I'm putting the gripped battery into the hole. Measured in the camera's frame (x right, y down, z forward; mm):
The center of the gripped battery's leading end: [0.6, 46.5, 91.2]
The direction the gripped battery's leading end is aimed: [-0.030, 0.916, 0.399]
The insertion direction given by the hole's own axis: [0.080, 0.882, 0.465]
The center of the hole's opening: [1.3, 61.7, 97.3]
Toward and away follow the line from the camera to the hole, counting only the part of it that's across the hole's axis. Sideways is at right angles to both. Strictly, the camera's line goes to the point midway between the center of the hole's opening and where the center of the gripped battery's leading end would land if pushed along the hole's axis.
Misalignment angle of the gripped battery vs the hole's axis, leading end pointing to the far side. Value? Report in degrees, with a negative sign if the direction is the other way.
-3.6

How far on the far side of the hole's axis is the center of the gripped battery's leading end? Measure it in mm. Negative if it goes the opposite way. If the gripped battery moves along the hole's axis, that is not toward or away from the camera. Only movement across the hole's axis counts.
1.6

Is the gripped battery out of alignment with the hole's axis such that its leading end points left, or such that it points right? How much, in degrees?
6.8° left

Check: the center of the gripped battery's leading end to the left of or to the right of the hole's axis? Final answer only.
Right
